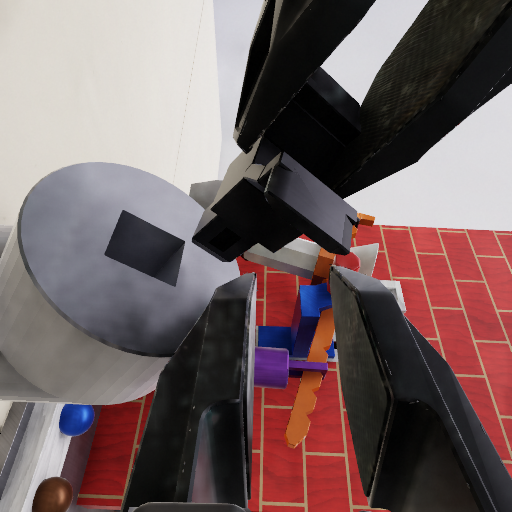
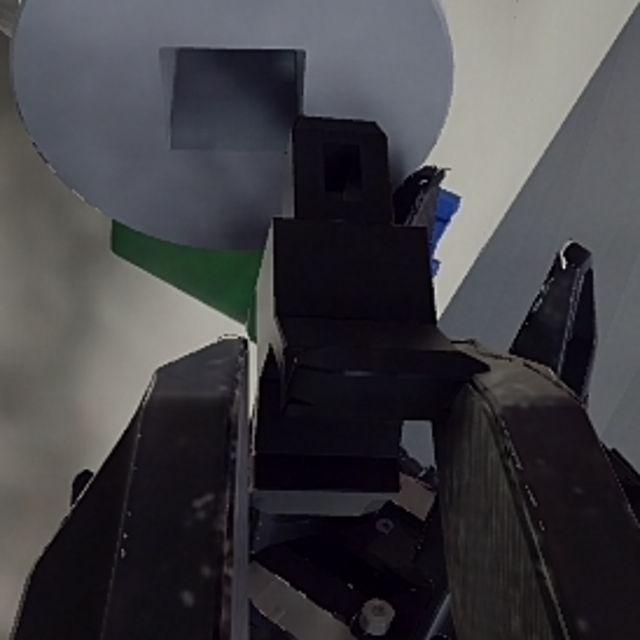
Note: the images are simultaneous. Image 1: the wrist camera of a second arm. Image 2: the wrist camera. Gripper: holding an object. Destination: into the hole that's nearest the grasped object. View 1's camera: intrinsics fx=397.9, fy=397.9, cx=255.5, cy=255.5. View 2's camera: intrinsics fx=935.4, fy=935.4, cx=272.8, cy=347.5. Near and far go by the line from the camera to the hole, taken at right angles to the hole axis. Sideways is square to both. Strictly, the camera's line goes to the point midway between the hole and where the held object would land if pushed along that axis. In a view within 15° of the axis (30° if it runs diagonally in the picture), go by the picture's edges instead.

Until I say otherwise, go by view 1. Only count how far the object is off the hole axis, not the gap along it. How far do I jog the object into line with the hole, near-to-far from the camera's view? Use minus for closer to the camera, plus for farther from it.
-7 mm
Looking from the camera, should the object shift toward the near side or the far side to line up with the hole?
Near side
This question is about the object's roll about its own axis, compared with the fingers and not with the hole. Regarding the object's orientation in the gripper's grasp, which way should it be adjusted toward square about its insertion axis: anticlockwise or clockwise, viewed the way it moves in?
Anticlockwise
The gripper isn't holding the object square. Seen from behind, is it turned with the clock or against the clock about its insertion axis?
It's turned with the clock.
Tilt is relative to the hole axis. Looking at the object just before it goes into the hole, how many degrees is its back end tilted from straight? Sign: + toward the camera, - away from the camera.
+10.5°
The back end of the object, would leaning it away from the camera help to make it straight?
Yes
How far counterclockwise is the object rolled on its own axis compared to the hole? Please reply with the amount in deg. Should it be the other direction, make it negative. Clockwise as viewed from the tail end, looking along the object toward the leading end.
-6.2
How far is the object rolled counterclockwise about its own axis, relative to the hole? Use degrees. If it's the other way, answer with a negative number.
-6.2
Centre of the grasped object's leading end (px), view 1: (211, 241)
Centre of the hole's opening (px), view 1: (148, 247)
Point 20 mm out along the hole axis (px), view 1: (186, 199)
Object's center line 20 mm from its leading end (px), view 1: (255, 204)
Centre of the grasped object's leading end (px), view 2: (331, 137)
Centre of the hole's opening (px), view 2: (233, 102)
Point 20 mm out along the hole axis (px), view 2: (229, 203)
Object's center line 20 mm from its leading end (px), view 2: (338, 270)
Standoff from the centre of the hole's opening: 1.0 cm
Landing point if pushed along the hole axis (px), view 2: (328, 88)
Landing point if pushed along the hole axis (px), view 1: (192, 261)
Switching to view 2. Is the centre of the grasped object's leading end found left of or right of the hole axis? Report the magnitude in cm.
1.3 cm right
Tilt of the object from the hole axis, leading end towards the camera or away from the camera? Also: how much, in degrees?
11.3 degrees towards
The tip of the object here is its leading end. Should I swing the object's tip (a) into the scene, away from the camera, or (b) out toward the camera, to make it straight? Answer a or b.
a
